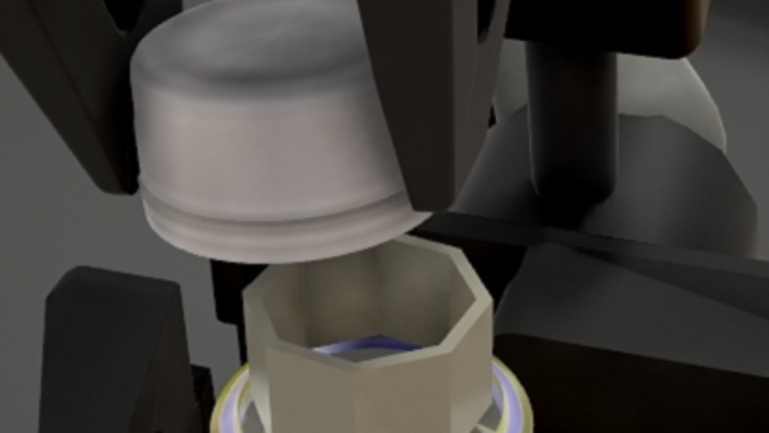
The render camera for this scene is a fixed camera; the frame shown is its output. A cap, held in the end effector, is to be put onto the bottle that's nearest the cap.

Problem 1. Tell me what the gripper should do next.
Tilt the cap's tail end 3° to the right and 6° nearer to the camera, pivoting on its leading end. Move the cap 6.0 mm to the right and 6.9 mm nearer to the camera. Then push it straight on.
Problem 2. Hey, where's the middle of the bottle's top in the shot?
(366, 295)
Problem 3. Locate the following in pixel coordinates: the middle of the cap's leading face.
(298, 188)
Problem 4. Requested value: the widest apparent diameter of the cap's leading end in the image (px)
309
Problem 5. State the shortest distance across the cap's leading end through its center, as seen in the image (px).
136
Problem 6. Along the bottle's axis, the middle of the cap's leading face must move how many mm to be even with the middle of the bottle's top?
8.1 mm
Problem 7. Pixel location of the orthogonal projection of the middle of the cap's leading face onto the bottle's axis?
(364, 224)
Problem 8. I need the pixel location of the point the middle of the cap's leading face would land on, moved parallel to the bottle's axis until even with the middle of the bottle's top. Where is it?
(302, 258)
